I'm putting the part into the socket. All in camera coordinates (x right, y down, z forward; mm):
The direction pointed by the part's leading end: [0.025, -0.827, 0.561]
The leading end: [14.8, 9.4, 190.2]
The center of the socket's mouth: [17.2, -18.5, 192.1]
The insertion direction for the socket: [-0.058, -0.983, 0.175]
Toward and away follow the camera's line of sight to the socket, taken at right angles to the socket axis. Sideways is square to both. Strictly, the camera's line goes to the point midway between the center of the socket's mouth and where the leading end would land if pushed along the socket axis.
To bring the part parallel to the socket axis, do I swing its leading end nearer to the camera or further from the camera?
nearer
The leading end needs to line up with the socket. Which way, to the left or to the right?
right
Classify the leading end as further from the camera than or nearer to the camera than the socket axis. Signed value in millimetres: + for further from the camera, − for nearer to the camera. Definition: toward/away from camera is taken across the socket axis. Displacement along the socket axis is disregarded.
2.7
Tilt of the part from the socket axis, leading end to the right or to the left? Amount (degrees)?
right, 2 degrees
